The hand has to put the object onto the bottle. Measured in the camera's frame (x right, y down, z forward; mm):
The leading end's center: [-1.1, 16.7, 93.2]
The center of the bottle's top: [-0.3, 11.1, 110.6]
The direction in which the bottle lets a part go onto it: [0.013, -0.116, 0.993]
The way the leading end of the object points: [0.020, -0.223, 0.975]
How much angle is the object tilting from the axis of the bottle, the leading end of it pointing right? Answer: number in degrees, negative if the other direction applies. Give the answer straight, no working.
0

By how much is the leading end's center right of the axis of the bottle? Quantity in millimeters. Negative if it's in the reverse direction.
-0.6

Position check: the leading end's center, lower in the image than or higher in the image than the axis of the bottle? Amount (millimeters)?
Lower, 3.5 mm

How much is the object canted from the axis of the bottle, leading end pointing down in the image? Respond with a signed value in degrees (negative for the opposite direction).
-6
